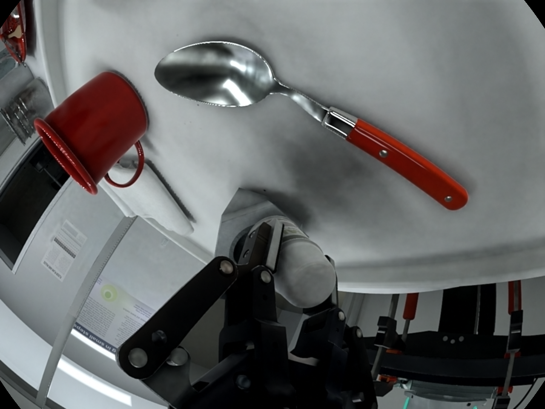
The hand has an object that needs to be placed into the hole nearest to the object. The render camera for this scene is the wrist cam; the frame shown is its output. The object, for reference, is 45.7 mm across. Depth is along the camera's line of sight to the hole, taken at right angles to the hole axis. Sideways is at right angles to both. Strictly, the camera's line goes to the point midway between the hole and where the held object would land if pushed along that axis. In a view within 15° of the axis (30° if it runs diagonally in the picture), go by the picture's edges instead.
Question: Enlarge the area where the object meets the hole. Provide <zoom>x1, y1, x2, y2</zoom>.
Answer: <zoom>190, 180, 340, 330</zoom>
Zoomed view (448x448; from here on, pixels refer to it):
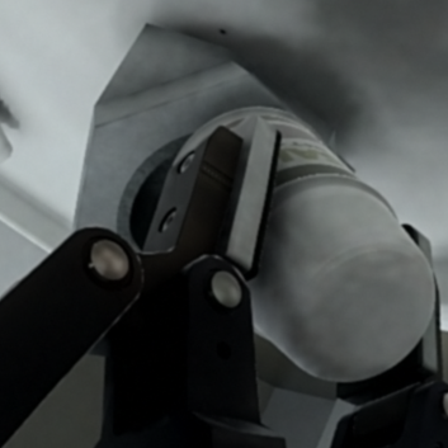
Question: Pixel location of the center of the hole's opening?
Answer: (214, 224)
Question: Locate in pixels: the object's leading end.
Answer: (252, 191)
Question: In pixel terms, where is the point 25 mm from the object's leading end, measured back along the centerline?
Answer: (282, 225)
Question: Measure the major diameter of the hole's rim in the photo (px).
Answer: 169 px
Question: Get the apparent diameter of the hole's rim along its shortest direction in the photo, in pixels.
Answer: 154 px
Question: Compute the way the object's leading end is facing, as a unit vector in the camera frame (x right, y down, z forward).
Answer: [-0.27, -0.14, 0.95]
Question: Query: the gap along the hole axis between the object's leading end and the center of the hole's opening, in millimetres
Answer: 5.4 mm
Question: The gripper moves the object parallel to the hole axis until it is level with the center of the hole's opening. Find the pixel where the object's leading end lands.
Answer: (247, 185)
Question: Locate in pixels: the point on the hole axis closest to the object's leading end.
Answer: (218, 232)
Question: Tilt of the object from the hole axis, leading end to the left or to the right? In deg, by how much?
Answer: Left, 2.9 degrees
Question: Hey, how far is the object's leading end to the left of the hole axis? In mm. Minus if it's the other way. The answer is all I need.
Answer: -13.1
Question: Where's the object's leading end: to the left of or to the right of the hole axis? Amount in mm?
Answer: Right, 13.1 mm
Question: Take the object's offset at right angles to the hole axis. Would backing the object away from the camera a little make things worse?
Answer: No
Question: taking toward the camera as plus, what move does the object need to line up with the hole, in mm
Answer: -5.2 mm
